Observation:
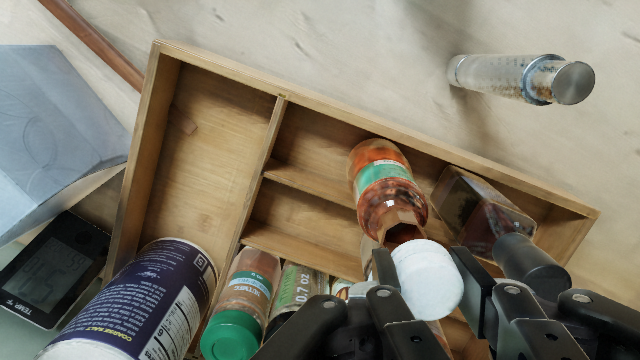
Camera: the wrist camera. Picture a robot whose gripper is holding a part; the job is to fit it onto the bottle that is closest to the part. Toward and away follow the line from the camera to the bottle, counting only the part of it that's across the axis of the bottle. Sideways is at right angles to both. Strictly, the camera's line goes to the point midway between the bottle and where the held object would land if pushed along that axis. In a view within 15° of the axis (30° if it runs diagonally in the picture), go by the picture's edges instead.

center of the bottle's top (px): (403, 240)
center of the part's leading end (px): (418, 268)
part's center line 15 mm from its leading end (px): (426, 287)
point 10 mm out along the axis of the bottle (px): (407, 250)
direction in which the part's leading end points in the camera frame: [0.03, -0.30, 0.95]
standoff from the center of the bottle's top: 27.2 mm
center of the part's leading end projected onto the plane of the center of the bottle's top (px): (407, 239)
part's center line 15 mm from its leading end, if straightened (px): (426, 287)
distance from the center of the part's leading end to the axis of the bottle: 2.0 mm
